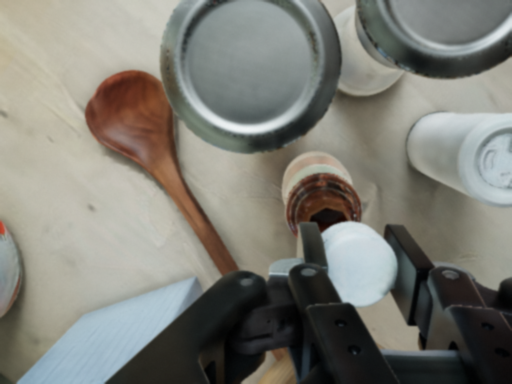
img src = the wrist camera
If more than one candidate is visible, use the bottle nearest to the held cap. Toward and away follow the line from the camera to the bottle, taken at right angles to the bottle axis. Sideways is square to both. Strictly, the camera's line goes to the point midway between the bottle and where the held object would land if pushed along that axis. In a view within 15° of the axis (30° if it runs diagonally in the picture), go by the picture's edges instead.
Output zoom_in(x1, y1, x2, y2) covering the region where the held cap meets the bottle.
zoom_in(260, 160, 420, 320)
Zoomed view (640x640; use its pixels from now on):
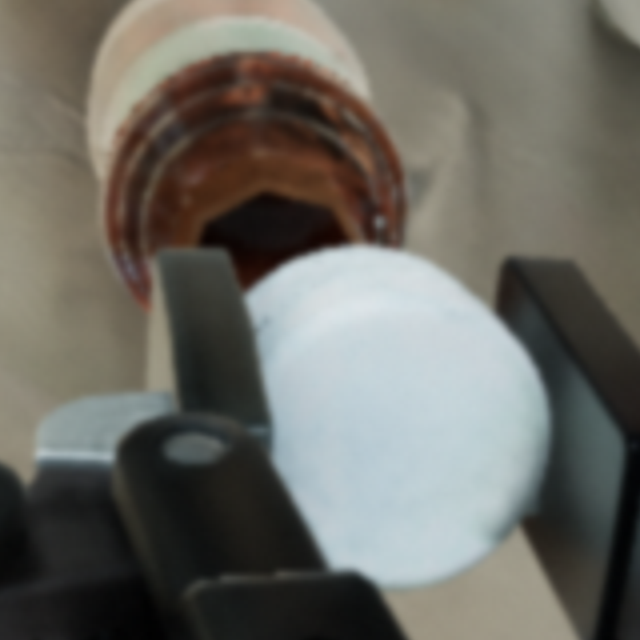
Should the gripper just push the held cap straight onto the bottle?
Not yet. Swing the held cap's back end 5° to the left and 2° further from the camera, pivoting on its leading end. Move the held cap 4.1 mm to the left and 3.1 mm nearer to the camera. Then push it straight on.
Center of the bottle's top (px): (274, 276)
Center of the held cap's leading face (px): (354, 389)
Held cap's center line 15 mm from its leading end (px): (387, 434)
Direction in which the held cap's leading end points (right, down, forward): [0.01, -0.12, 0.99]
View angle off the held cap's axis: 19°
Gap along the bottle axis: 35.9 mm
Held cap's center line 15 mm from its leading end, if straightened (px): (375, 444)
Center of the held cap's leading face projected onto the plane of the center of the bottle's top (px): (315, 289)
